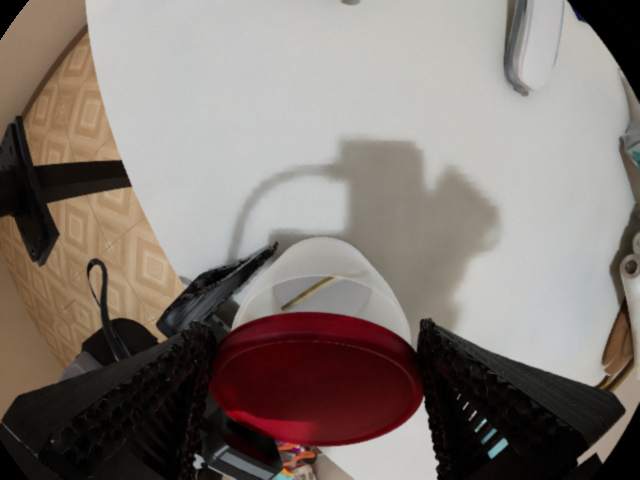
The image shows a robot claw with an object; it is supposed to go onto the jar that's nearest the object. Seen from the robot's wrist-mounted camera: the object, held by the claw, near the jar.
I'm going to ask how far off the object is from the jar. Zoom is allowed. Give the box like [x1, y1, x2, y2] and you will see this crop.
[170, 160, 490, 480]
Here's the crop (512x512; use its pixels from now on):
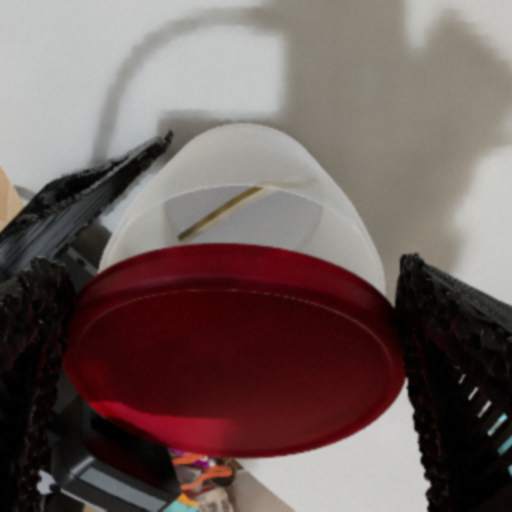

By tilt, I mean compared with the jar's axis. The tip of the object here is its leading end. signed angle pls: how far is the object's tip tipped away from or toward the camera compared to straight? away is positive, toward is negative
-8°

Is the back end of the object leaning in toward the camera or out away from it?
away

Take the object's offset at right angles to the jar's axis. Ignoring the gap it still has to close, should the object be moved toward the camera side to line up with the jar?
Yes

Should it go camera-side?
Yes.

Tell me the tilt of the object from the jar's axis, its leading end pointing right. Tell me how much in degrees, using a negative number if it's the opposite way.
+1
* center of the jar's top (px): (240, 316)
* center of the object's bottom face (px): (233, 369)
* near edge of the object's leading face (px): (236, 241)
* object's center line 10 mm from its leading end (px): (231, 398)
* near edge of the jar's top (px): (245, 180)
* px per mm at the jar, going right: 3.3
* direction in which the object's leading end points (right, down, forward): [0.05, -0.39, 0.92]
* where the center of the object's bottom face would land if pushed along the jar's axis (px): (234, 335)
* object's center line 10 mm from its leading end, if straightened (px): (232, 395)
